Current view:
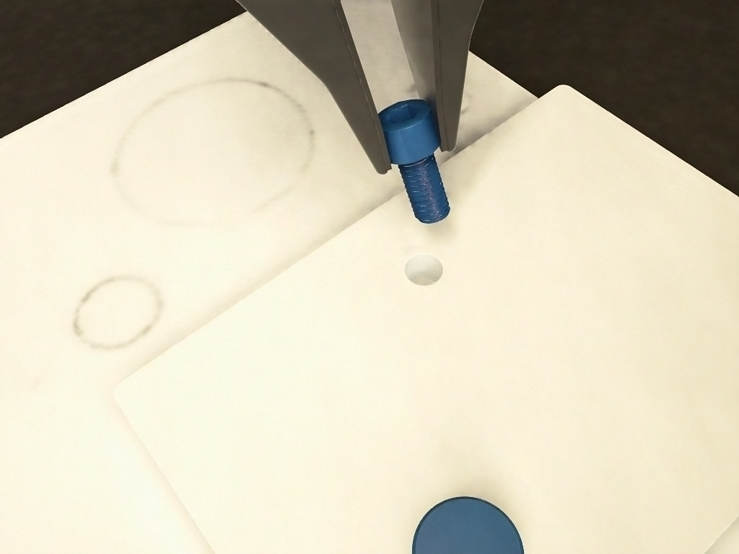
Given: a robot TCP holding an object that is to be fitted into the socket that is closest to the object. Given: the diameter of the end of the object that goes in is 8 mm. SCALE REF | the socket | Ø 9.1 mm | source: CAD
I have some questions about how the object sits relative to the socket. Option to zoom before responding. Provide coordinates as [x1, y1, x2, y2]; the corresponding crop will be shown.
[300, 80, 550, 330]
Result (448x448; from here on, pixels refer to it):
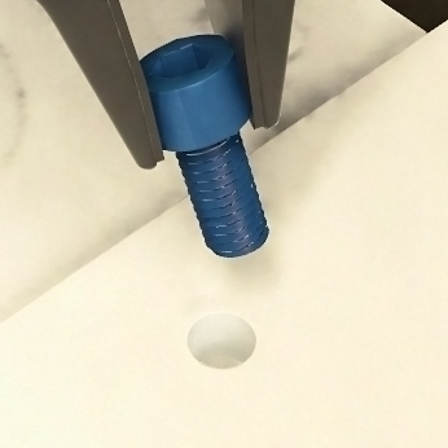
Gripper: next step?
Tilt the object's top 16 degrees right and 16 degrees closer to the camera, pivoting on its lower end. Move the object 2 mm left and 3 mm closer to the camera. Then guide it straight in.
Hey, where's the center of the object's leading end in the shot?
(237, 238)
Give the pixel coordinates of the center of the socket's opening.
(221, 339)
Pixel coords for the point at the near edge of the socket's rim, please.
(220, 367)
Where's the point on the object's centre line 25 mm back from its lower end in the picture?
(181, 63)
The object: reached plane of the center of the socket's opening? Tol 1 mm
no
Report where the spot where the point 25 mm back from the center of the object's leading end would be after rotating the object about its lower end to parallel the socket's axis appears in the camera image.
(243, 93)
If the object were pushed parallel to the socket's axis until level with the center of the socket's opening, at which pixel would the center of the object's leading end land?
(234, 320)
